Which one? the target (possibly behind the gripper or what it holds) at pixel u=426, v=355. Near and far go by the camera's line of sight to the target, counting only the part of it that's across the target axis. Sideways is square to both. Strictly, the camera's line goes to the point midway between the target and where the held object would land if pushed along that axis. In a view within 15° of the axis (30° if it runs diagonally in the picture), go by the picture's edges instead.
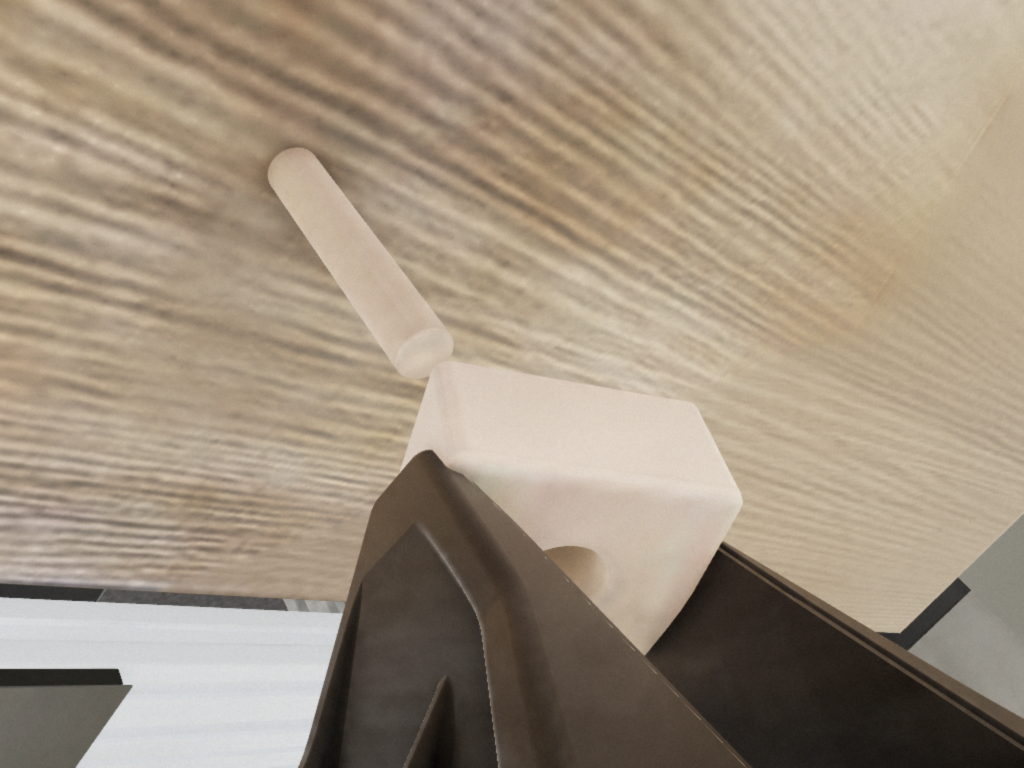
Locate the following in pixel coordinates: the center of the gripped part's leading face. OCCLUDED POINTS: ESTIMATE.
(531, 483)
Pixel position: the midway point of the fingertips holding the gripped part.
(536, 513)
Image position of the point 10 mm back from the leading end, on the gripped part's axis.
(548, 547)
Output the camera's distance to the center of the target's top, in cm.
13.9 cm
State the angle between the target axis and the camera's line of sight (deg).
48.6
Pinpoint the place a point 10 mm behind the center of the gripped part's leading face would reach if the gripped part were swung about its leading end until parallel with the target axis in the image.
(578, 549)
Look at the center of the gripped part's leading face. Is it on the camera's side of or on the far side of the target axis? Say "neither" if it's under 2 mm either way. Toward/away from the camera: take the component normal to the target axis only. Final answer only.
Camera's side
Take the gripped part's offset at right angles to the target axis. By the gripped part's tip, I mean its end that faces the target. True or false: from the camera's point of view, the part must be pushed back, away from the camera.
True
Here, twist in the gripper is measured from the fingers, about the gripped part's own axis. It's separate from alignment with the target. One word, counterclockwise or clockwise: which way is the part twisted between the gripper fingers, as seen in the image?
counterclockwise
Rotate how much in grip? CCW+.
-10.0°
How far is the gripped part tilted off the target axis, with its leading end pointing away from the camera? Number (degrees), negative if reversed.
17.1
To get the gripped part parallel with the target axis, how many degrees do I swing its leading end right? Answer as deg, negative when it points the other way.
-14.1
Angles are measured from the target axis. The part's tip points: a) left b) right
b
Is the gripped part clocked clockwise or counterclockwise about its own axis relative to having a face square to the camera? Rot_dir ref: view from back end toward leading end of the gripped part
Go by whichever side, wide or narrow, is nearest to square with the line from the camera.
Clockwise
